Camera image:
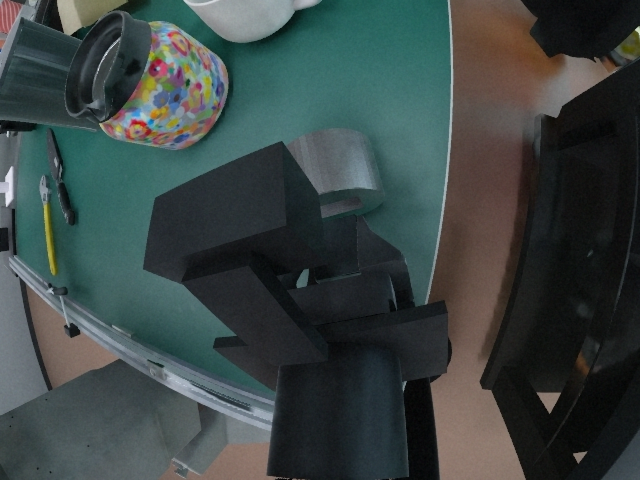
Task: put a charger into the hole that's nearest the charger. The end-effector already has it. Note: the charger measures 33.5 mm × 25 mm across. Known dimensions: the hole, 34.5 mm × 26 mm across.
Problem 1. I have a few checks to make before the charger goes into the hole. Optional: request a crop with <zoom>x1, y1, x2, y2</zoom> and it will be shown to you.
<zoom>260, 170, 400, 310</zoom>
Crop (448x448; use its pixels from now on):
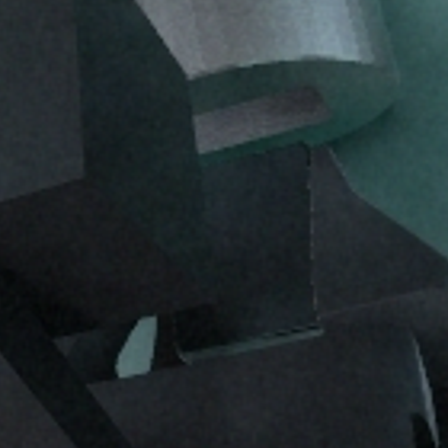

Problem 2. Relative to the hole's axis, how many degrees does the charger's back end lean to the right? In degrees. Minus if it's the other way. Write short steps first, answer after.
Leading end at (246, 177)
30 mm back along its center line: (265, 308)
If it were straight, that would be at (273, 311)
The difference has a component of 7.0 px to the left
At about 4.75 px/mm, that's 7.0 / 4.75 = 1.5 mm
Its back end leans asin(1.5 / 30) = 3° that way, so its leading end points to the right
Final answer: -3

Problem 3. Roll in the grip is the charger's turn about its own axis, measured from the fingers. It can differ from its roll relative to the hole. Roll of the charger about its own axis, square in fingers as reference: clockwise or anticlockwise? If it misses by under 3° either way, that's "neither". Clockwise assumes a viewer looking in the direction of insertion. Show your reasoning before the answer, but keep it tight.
Across its leading end, its midline runs from (176, 195) to (319, 159)
Square in the fingers, that would run from (175, 195) to (319, 159)
So it's rolled about 0°
Final answer: neither

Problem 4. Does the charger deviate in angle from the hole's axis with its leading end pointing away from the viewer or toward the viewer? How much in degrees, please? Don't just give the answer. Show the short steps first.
If it were straight, the charger would be seen about 76° from end-on
It's seen about 65° from end-on
Its back end leans 76 - 65 = 11° toward the viewer, so its leading end points away from the viewer
Final answer: 11° away

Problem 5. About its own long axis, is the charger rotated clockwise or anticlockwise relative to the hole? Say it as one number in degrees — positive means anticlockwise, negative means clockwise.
-1

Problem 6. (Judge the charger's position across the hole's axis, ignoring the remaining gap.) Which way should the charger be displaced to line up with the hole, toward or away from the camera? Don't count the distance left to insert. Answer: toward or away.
toward

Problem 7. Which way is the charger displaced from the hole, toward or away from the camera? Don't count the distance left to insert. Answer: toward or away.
away

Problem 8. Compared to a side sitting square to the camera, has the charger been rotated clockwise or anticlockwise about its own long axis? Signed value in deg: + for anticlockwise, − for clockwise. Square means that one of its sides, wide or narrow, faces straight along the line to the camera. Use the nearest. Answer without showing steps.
13

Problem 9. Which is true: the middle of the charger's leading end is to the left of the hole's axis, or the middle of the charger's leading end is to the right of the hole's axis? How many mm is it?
2.0 mm left

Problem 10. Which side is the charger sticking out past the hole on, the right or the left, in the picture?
left

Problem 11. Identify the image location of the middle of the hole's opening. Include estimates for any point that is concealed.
(244, 123)

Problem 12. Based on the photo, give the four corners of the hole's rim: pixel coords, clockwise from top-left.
(144, 130), (312, 83), (336, 117), (187, 157)

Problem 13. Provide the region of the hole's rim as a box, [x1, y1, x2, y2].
[144, 83, 336, 157]

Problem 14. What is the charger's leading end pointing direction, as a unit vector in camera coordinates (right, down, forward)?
[-0.11, -0.92, 0.38]

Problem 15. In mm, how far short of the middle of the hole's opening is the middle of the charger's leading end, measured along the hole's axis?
7.8 mm

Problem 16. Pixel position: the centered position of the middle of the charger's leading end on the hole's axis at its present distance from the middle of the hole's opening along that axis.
(252, 159)

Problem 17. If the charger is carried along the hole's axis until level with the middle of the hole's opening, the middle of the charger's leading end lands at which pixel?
(239, 144)

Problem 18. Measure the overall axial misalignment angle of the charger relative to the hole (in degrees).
11
